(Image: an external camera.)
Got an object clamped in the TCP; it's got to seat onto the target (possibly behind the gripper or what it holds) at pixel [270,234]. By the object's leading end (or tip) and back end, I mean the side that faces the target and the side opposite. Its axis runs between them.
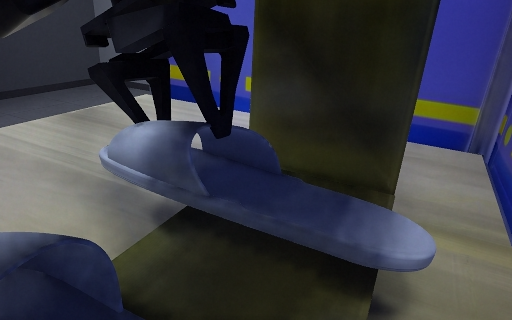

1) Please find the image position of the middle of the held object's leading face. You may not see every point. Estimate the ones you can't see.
(244, 196)
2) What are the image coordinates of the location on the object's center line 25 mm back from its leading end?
(250, 164)
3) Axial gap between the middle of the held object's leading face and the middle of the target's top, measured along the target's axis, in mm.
18.7 mm
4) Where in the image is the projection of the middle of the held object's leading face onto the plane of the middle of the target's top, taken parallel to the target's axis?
(243, 217)
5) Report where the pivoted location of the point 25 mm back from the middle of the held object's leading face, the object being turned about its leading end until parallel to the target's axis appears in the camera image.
(246, 165)
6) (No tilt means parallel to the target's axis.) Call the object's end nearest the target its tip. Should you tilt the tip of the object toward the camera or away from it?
away
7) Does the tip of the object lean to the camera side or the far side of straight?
It leans to the camera side, by 9°.
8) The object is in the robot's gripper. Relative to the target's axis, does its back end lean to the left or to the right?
right
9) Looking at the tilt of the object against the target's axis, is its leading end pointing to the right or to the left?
left
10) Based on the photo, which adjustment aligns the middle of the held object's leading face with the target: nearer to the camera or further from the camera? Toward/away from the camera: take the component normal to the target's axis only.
nearer
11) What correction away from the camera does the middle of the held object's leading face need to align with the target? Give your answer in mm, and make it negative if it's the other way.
-20.2
